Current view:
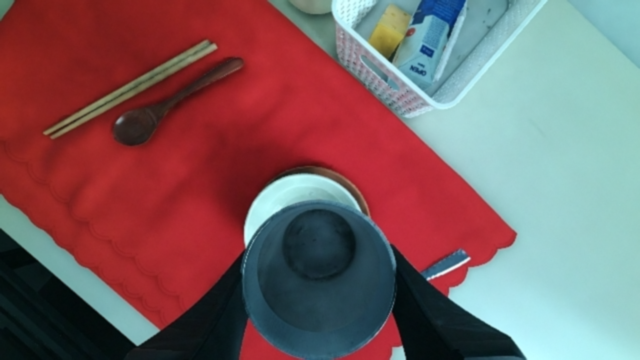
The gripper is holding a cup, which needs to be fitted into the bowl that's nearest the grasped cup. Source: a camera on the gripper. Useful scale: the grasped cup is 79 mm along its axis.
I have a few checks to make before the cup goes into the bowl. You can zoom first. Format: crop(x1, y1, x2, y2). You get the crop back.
crop(190, 70, 450, 330)
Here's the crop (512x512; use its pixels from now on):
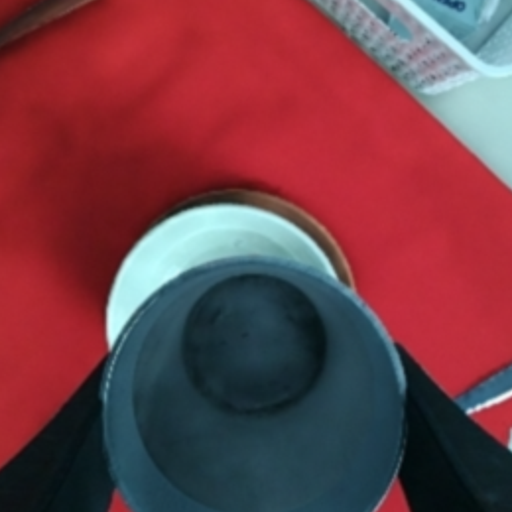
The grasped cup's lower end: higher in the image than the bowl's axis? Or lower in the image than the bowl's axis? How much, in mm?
higher, 6.7 mm
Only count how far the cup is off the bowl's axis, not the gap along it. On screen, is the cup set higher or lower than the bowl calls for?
higher
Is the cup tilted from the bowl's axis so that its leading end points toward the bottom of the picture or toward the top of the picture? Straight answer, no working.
down
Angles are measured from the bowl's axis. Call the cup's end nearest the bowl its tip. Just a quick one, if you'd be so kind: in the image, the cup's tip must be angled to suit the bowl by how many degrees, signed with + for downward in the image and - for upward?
-4°
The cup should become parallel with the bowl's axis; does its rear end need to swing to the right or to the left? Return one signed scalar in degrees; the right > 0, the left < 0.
0
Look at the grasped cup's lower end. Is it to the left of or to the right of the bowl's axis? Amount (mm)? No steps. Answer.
right, 14.8 mm
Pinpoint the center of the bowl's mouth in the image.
(226, 324)
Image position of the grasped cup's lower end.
(254, 342)
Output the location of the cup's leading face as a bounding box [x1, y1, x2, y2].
[185, 273, 322, 413]
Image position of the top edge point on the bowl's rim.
(226, 210)
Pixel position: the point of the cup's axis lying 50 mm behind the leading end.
(254, 377)
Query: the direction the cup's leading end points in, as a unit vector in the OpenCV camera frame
[0.00, 0.05, 1.00]
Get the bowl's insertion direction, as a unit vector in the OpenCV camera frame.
[0.00, -0.03, 1.00]
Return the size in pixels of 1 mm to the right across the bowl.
1.9
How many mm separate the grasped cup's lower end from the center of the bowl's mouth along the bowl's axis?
Hard to tell when looking along the axis: probably 38 to 65 mm. A side view would help.
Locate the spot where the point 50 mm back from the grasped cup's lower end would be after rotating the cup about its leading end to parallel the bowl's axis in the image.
(253, 390)
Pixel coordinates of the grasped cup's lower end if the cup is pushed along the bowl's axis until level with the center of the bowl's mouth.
(254, 311)
